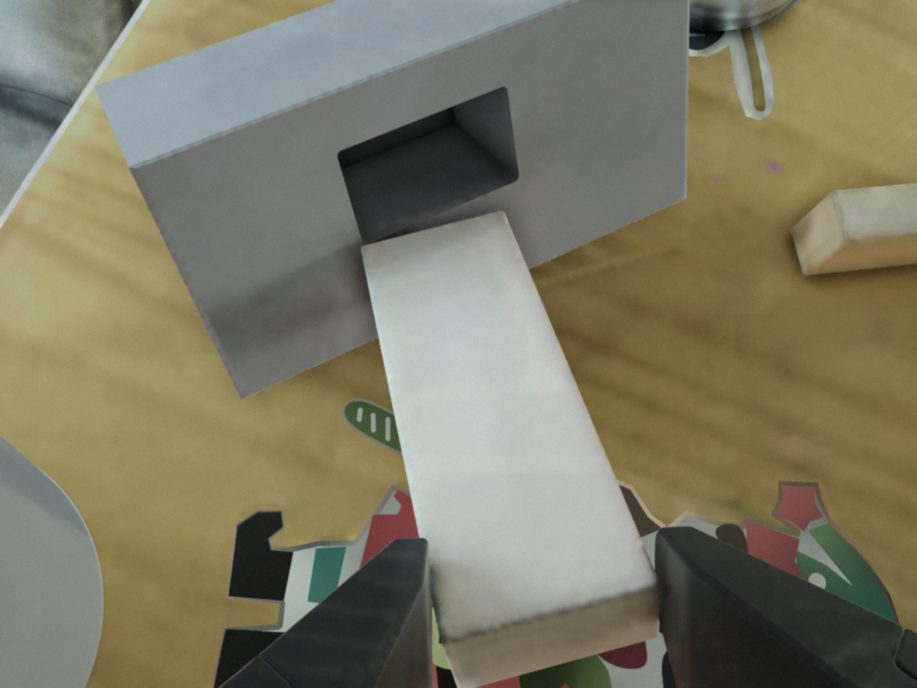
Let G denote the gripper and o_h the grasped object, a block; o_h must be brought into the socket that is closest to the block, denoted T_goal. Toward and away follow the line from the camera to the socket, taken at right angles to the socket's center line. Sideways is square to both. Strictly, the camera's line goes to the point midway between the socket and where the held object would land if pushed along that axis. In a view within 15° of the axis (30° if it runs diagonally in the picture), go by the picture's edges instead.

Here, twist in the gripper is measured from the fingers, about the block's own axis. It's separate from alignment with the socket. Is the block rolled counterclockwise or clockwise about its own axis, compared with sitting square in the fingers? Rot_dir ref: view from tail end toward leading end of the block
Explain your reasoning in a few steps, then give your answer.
Across its leading end, its midline runs from (368, 273) to (508, 238)
Square in the fingers, that would run from (366, 266) to (508, 245)
So it's rolled about 8° counterclockwise
Final answer: Counterclockwise

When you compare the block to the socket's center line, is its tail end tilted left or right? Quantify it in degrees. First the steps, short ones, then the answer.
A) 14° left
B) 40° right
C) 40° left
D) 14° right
Leading end at (438, 255)
50 mm back along its center line: (504, 471)
If it were straight, that would be at (589, 431)
The difference has a component of 88.7 px left
At about 7.14 px/mm, that's 88.7 / 7.14 = 12.4 mm
Its tail end leans asin(12.4 / 50) = 14° that way, so its leading end points right
Final answer: A

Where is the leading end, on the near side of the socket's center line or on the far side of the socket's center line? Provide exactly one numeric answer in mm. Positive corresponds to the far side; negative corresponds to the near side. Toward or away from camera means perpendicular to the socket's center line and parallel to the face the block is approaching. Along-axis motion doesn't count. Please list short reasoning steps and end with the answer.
Leading end at (438, 255), socket at (433, 166)
Gap along the axis ≈ 4.6 mm
Pushed straight in, it lands at (427, 243)
Its miss has a component of 51.4 px to the far side
Scale that way ≈ 4.49 px/mm
Offset = 51.4 / 4.49 = 11.4 mm
Final answer: +11.4

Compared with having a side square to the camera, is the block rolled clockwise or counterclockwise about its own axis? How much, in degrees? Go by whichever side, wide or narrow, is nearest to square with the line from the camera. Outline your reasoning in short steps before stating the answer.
Across its leading end, its midline runs from (368, 273) to (508, 238)
Square to the camera, that would run from (369, 277) to (507, 234)
So it's rolled about 4° clockwise
Final answer: Clockwise, 4°

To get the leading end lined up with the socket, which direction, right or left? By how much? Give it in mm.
Right, 10.0 mm

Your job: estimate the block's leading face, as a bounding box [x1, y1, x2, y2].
[359, 208, 512, 300]

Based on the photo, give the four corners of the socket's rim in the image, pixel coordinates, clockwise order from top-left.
(336, 152), (506, 85), (519, 179), (363, 245)

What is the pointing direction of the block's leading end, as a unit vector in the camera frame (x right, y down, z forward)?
[-0.20, -0.67, 0.71]
